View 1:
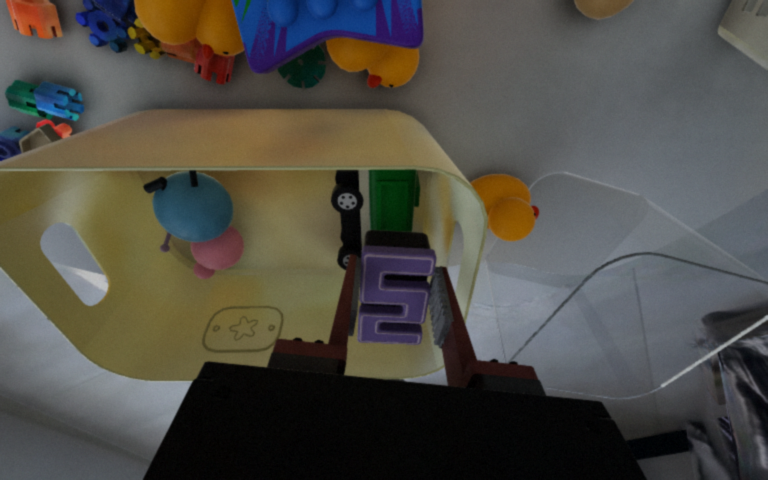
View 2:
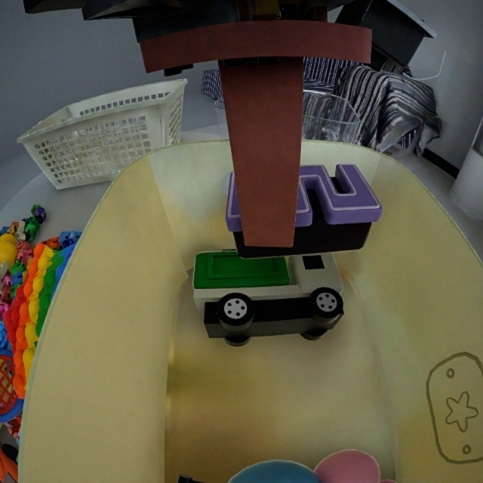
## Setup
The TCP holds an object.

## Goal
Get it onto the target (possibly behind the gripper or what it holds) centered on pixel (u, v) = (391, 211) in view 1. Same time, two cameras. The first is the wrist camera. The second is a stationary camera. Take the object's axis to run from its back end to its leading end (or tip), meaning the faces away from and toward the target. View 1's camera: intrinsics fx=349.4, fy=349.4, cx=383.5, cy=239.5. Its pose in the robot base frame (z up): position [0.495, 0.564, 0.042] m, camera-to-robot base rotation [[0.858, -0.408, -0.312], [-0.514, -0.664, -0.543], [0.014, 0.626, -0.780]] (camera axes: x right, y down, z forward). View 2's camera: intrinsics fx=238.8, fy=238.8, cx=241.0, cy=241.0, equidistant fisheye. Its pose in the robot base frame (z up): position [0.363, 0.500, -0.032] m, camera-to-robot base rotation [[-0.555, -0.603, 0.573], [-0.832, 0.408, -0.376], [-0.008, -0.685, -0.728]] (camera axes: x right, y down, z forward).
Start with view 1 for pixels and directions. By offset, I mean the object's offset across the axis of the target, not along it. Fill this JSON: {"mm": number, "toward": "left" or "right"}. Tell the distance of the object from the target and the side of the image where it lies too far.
{"mm": 1.7, "toward": "left"}
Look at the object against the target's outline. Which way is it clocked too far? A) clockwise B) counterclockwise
A
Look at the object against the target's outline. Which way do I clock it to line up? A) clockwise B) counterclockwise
B
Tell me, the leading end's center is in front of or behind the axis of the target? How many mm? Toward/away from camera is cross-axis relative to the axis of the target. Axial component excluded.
Behind, 29.1 mm
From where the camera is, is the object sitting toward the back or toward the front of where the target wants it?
back
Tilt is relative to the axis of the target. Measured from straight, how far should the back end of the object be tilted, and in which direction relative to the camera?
7.5°, away from the camera
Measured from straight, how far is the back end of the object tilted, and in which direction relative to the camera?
7.5°, toward the camera
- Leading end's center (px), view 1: [392, 272]
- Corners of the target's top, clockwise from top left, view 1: [376, 180], [409, 180], [405, 238], [376, 238]
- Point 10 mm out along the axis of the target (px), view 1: [392, 220]
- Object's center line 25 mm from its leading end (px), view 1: [393, 297]
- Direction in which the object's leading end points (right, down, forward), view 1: [-0.02, -0.52, 0.85]
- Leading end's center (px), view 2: [298, 230]
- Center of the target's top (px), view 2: [244, 263]
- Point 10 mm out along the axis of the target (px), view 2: [244, 252]
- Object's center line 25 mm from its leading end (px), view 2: [299, 193]
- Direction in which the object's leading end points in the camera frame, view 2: [0.14, 0.68, 0.72]
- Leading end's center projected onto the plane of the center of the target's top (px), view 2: [291, 261]
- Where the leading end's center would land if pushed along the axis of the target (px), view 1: [390, 246]
